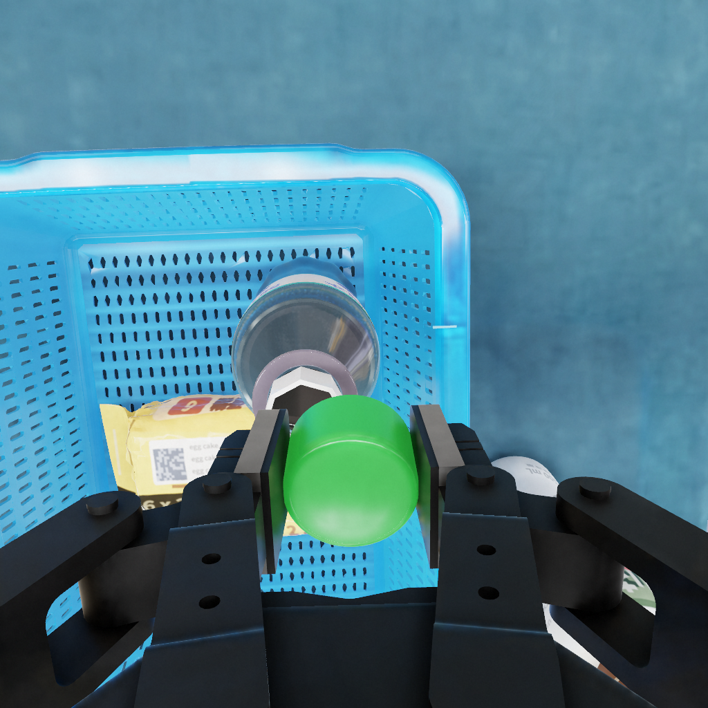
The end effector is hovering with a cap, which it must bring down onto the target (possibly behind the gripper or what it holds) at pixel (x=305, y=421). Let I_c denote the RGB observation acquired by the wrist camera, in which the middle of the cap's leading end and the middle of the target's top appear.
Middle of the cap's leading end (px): (350, 449)
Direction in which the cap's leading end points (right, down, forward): [-0.01, -0.40, 0.92]
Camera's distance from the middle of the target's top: 19.1 cm
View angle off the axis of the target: 19 deg
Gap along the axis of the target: 30 mm
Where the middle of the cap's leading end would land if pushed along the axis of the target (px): (344, 412)
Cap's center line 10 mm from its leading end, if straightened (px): (353, 465)
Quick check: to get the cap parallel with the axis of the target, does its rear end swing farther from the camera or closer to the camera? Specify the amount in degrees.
11 deg closer
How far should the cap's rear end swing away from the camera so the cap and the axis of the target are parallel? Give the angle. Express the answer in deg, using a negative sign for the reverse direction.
-11
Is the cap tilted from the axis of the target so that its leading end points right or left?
Right
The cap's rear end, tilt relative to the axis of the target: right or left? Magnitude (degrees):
4 deg left
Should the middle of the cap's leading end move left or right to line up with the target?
Left
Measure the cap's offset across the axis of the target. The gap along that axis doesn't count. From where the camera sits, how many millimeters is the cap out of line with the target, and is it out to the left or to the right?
12 mm, to the right
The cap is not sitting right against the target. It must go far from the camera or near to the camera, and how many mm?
Far from the camera, by 2 mm.
